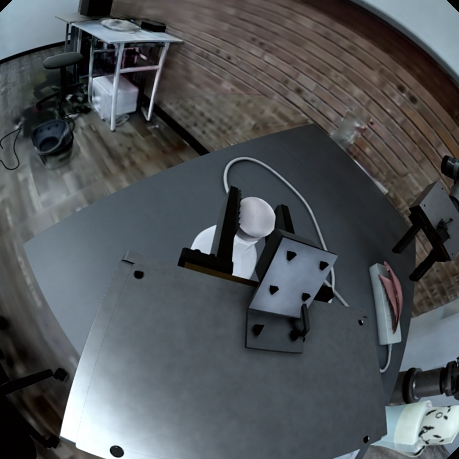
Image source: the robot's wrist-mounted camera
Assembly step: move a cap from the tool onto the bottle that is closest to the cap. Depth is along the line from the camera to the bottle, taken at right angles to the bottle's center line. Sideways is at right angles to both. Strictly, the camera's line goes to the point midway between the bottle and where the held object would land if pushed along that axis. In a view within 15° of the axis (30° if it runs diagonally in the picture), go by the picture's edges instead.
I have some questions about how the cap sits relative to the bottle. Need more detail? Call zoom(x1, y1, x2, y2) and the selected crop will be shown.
zoom(200, 180, 300, 280)
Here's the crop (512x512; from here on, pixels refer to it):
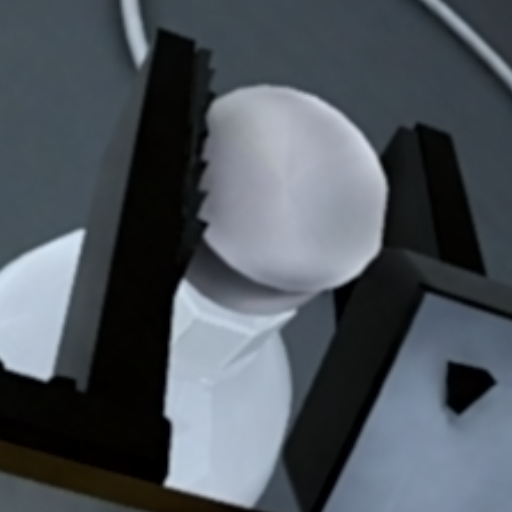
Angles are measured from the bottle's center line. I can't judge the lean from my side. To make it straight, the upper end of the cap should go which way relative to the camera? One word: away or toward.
away
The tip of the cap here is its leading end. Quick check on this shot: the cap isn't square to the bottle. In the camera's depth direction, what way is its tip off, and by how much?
Away from the camera, 11°
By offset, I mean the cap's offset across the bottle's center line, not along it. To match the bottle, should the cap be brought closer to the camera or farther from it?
Closer
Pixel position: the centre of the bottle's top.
[232, 264]
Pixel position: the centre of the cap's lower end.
[250, 225]
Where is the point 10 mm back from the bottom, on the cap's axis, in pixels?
[272, 201]
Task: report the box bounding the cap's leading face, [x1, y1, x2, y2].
[158, 140, 336, 316]
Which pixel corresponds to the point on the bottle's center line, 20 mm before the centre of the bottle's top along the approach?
[287, 199]
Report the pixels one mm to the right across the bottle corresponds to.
6.0
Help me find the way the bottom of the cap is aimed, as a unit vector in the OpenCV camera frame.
[-0.28, 0.36, 0.89]
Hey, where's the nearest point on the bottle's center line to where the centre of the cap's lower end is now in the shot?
[244, 250]
